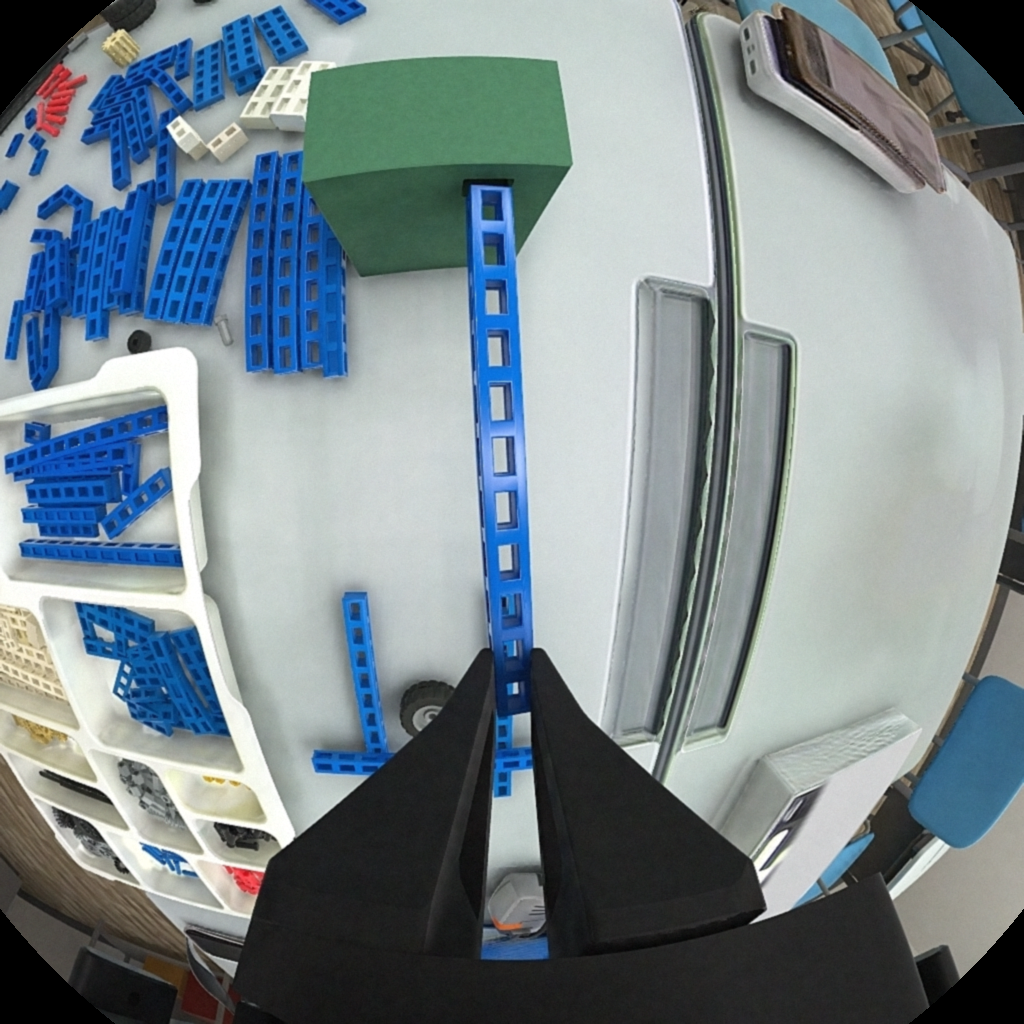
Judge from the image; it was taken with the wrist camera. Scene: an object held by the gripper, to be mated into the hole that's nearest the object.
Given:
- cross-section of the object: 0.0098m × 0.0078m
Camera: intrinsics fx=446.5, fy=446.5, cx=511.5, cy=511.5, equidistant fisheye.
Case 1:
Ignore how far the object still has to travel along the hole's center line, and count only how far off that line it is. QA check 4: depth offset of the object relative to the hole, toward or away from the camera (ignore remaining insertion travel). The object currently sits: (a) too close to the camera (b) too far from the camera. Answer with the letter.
a
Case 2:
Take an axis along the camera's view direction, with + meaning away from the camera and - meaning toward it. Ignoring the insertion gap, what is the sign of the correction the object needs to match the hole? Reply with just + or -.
+
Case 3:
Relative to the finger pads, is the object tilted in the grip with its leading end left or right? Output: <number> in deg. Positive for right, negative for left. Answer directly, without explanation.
-2
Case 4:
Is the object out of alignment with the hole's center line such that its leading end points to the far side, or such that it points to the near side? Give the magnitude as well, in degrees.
far side, 5°
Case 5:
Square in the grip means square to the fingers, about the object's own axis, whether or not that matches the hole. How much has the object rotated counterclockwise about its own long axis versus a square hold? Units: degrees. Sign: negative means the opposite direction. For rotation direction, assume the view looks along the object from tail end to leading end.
-14
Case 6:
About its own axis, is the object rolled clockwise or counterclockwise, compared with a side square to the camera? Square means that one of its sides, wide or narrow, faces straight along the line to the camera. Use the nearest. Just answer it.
clockwise
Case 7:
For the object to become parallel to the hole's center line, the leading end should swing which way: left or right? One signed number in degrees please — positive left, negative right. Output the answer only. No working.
1
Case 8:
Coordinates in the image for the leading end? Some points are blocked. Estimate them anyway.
x=488, y=192
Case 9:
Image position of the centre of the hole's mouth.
x=486, y=187
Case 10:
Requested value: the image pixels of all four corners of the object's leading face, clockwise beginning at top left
x=470, y=183, x=512, y=186, x=504, y=201, x=465, y=199
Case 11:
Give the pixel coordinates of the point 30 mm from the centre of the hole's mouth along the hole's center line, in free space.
x=495, y=299
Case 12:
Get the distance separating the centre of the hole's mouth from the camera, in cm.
11.8 cm
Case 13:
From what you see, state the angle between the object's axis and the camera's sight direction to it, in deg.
59°
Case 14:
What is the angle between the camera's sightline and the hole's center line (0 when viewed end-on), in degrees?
63°
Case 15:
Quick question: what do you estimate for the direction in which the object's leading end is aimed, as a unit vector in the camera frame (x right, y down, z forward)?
[-0.05, -0.98, -0.17]
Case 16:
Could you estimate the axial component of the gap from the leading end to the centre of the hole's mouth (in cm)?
0.3 cm
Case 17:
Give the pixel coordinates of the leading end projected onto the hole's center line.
x=487, y=197
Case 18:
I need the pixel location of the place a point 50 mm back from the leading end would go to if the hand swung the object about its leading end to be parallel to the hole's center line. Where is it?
x=503, y=393
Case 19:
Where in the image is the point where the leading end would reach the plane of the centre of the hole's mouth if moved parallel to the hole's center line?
x=487, y=183
